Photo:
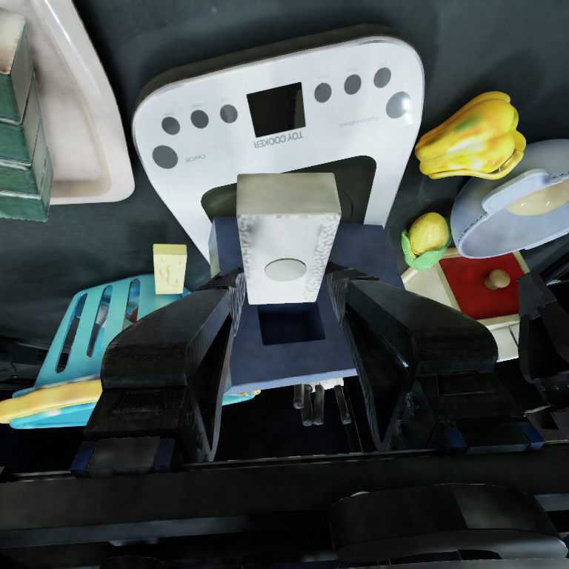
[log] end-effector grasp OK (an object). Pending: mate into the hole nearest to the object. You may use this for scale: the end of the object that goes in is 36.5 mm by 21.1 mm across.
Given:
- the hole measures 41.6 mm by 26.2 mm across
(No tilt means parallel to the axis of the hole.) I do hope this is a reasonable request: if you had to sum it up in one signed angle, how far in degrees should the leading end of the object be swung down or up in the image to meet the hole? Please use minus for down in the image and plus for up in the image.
+2°
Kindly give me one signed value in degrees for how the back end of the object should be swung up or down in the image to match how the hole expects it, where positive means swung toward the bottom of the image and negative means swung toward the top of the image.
+2°
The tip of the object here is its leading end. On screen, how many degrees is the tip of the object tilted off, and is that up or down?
2°, down
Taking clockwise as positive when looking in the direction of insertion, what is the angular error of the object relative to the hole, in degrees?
7°
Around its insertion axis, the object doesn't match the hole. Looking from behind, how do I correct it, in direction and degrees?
Counter-clockwise by 7°
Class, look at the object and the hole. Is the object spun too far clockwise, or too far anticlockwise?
clockwise
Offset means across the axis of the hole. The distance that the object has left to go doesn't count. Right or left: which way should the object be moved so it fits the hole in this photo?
right
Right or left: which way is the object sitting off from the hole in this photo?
left
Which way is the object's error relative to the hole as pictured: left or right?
Left
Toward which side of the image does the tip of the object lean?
Right
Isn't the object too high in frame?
Yes
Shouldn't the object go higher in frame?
No
